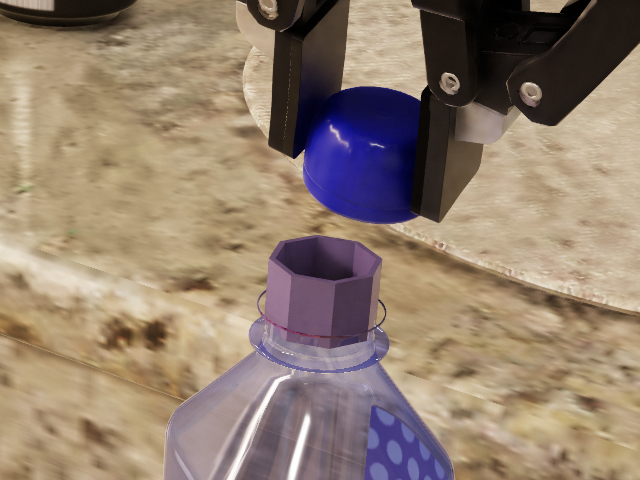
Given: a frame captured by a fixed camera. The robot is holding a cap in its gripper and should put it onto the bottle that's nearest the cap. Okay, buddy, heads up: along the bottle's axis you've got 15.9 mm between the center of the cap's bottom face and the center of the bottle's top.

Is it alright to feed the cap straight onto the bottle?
No. Swing the cap's rear end 6 degrees left and 9 degrees farther from the camera, pivoting on its bottom. Shift the cap 8.1 mm left and 5.8 mm closer to the camera. Then slide it straight on.
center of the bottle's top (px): (326, 258)
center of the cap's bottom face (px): (367, 189)
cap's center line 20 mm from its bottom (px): (383, 114)
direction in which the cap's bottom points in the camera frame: [-0.17, 0.82, 0.54]
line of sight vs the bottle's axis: 65 degrees
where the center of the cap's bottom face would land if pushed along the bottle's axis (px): (361, 251)
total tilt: 10 degrees
